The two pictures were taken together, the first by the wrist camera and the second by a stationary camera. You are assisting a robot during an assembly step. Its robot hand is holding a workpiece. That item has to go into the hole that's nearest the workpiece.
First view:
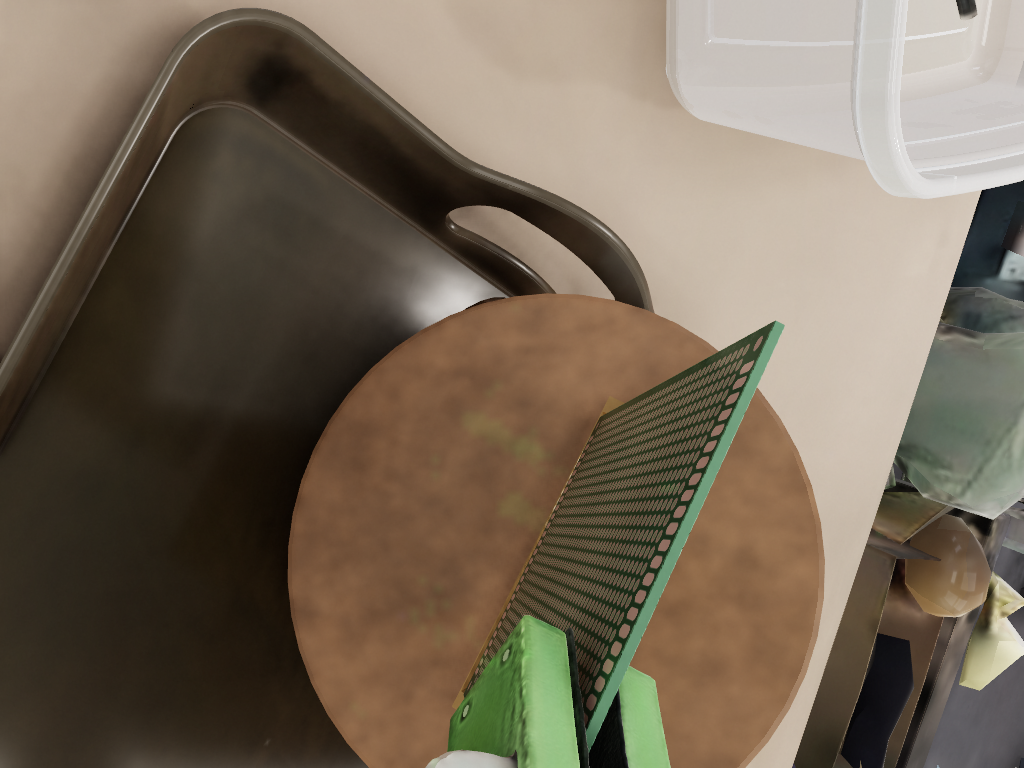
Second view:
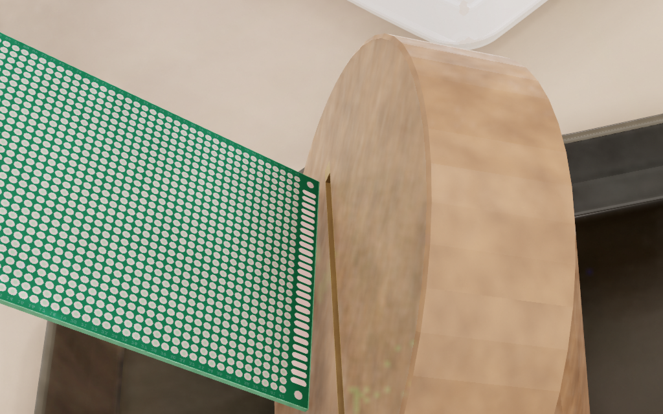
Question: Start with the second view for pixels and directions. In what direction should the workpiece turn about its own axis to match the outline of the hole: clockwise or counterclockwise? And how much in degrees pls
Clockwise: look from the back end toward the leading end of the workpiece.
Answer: Clockwise, 0.8 degrees

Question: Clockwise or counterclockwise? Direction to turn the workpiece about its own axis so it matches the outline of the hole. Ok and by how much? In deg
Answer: Clockwise, 0.8 degrees

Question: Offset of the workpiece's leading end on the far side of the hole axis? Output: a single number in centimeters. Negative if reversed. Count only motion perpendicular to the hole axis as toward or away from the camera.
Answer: 0.01

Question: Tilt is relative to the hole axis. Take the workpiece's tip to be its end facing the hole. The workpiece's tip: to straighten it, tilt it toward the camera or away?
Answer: Toward, by 11.0°.

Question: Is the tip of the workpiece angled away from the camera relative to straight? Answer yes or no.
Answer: yes
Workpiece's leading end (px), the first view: (536, 552)
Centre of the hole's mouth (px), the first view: (540, 553)
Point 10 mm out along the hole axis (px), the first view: (534, 552)
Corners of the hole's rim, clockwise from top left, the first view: (602, 411), (618, 419), (476, 700), (460, 691)
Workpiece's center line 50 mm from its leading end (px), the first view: (569, 561)
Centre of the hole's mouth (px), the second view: (334, 288)
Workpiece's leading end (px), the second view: (313, 286)
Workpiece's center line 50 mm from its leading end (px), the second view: (152, 219)
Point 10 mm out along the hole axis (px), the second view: (300, 283)
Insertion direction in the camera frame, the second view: [0.96, 0.14, 0.25]
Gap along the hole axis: 0.61 cm
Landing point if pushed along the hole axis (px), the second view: (334, 288)
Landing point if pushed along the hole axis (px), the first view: (540, 553)

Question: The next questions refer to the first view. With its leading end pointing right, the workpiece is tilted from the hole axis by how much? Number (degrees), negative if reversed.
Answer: -17.4
